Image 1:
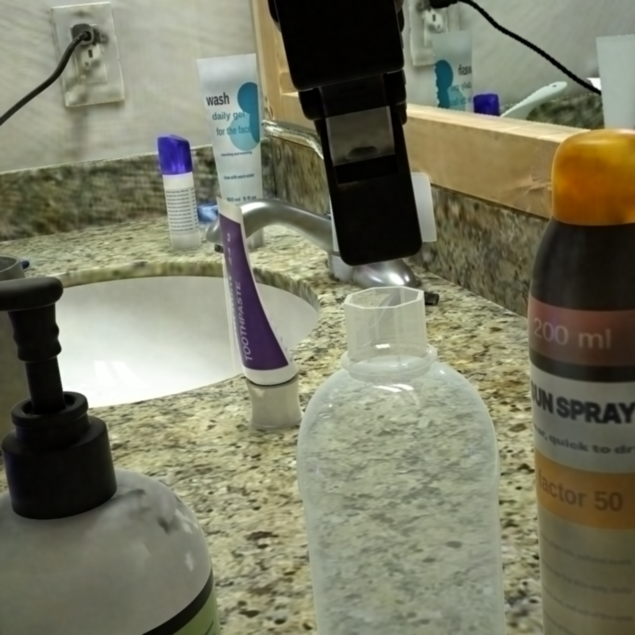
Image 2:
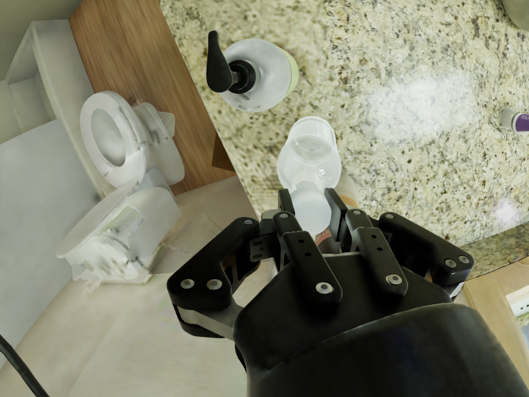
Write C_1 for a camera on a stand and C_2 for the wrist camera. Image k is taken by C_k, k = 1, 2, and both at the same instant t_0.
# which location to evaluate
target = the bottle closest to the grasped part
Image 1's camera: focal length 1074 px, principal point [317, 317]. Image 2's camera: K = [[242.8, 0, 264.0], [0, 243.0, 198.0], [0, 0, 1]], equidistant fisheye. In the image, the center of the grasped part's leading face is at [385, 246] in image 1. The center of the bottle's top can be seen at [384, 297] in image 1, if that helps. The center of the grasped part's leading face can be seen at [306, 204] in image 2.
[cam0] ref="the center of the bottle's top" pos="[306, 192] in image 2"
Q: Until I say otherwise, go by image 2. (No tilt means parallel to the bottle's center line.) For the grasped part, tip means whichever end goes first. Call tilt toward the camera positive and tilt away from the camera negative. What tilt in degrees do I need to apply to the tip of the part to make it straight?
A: +2°
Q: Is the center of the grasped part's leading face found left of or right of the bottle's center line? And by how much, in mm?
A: 1.0 mm right
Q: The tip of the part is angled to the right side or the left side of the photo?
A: It is angled to the left side.
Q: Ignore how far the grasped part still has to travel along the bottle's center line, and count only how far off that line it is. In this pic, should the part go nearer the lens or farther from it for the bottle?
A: Nearer
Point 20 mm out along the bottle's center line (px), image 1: [378, 228]
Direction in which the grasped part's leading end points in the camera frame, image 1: [0.10, 0.99, 0.04]
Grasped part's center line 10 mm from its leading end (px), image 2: [308, 212]
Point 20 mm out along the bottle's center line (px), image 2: [304, 206]
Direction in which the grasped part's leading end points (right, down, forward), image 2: [-0.03, -0.48, 0.88]
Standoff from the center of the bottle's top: 14.5 mm
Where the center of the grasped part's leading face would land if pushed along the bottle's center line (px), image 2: [307, 194]
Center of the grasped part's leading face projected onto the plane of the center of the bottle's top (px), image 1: [389, 295]
